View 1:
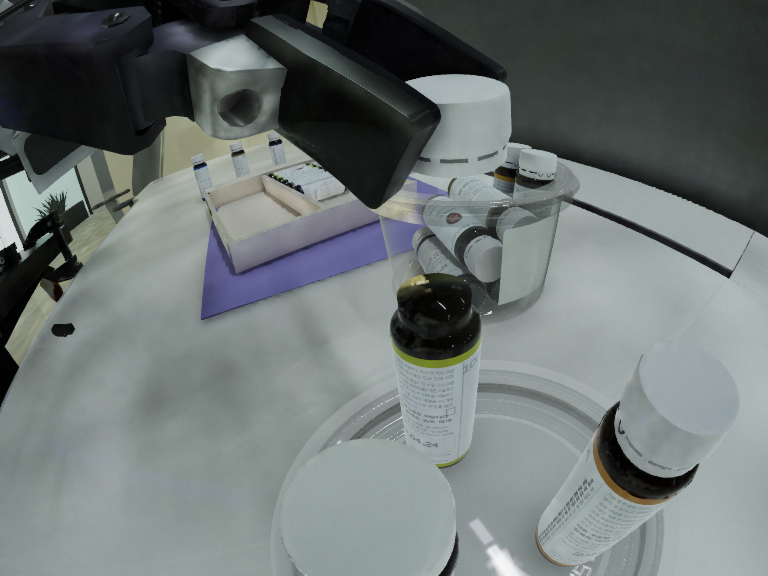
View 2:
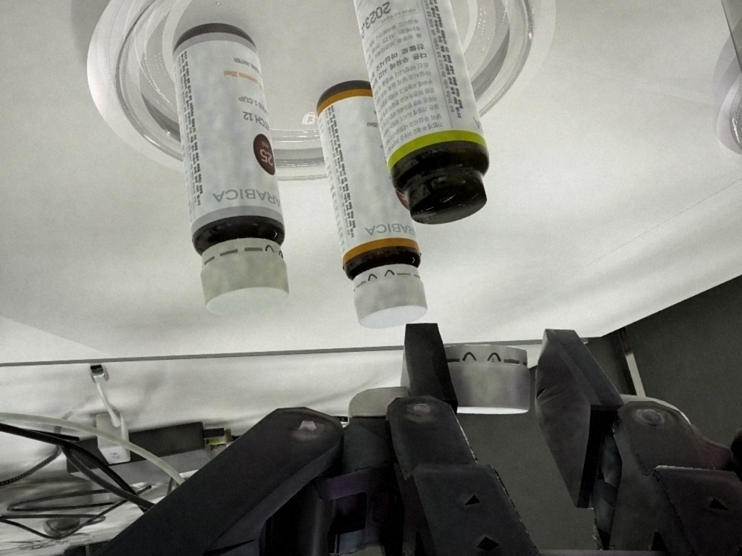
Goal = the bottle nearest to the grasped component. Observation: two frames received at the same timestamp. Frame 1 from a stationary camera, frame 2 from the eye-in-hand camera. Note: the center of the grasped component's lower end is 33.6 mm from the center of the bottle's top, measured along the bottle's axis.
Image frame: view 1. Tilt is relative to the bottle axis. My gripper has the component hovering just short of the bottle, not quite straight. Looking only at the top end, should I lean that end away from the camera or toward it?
Away from the camera.
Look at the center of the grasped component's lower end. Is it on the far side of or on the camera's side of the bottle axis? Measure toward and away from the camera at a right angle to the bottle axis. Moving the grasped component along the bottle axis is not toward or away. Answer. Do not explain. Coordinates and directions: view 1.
Camera's side
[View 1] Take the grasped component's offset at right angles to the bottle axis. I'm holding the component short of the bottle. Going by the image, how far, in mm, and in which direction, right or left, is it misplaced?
5.6 mm, right
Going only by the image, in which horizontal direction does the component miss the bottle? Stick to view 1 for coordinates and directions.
Rightward
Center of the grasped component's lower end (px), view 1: (453, 153)
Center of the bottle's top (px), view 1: (434, 292)
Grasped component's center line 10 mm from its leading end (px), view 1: (449, 104)
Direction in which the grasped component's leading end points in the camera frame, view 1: [0.15, 0.68, 0.72]
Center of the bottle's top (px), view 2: (448, 207)
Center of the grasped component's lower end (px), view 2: (480, 350)
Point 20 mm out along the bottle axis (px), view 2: (467, 287)
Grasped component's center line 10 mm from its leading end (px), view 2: (480, 395)
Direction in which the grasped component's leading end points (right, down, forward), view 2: [0.03, -0.97, 0.22]
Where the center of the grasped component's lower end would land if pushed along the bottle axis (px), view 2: (449, 217)
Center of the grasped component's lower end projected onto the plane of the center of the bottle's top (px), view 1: (457, 297)
